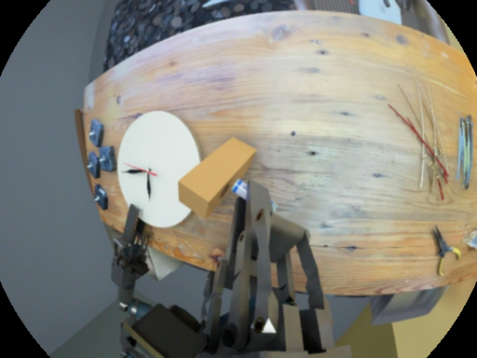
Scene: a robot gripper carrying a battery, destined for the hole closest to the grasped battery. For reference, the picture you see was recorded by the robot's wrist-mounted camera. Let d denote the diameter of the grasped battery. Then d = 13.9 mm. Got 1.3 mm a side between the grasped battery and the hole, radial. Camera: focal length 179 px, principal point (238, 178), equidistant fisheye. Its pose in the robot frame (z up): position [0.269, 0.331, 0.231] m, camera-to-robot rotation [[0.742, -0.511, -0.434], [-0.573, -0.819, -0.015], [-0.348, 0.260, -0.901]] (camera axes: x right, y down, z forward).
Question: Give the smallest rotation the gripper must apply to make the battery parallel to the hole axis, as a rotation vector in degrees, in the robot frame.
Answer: [-4, -2, 5]
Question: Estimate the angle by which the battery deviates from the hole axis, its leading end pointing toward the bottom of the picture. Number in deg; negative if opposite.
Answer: -3
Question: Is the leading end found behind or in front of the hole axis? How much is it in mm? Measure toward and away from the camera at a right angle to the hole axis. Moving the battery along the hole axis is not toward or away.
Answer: Hard to tell from this view: probably between 10.0 mm in front and 10.0 mm behind. A closer look or another angle would help.
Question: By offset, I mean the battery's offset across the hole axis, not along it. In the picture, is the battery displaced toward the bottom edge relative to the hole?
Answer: No
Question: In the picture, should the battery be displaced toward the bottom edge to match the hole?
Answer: Yes
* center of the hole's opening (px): (224, 191)
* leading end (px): (234, 184)
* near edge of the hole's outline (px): (223, 190)
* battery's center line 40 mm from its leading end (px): (267, 206)
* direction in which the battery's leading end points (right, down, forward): [-0.83, -0.55, 0.08]
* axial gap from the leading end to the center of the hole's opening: 5.9 mm
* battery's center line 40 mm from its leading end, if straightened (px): (268, 204)
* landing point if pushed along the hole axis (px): (229, 181)
